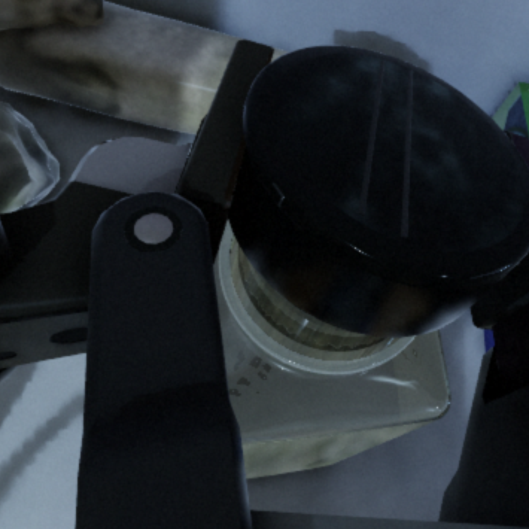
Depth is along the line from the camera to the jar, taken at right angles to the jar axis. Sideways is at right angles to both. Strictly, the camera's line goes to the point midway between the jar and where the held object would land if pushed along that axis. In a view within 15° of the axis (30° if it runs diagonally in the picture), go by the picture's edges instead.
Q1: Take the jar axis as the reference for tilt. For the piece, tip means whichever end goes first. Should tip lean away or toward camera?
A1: away
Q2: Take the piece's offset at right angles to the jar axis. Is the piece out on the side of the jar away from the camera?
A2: No
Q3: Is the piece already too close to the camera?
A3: Yes
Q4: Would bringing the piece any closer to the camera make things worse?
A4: Yes
